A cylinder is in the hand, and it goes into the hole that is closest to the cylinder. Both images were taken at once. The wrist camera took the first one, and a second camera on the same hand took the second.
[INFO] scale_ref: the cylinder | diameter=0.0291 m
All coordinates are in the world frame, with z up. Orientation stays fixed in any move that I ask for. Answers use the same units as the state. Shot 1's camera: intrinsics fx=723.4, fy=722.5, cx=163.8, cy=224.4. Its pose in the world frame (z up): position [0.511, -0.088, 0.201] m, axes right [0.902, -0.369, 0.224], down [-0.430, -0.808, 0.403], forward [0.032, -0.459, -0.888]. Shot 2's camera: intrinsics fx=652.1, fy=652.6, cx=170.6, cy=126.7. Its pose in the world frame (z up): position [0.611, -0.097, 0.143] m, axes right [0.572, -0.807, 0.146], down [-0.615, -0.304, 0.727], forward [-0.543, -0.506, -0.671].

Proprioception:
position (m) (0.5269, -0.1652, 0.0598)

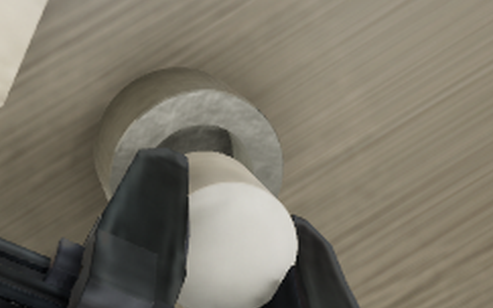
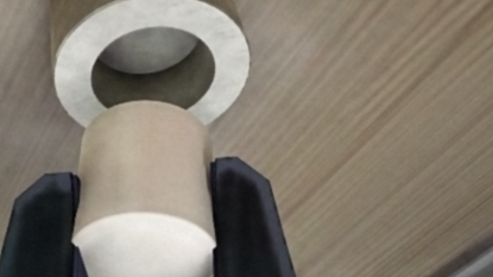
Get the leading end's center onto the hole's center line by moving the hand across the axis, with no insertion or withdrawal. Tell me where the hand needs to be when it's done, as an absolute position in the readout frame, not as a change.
(0.5313, -0.1672, 0.0598)
